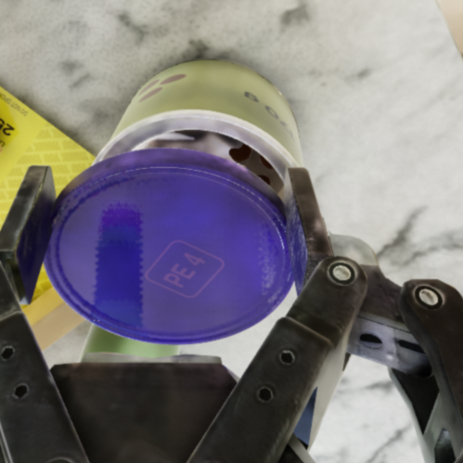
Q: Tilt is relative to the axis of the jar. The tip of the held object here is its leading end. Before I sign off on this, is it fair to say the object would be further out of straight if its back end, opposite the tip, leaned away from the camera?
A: Yes
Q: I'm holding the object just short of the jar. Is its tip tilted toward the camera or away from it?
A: Toward the camera.
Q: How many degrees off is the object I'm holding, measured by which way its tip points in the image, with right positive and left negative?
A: -7°
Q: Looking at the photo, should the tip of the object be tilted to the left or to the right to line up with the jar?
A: To the right.
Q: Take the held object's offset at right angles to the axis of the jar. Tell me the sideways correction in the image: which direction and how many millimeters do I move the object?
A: Right, 6.8 mm
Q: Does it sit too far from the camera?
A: Yes.
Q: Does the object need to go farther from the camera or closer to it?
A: Closer to the camera, by 5.4 mm.
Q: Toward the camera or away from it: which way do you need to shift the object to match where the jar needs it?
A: Toward
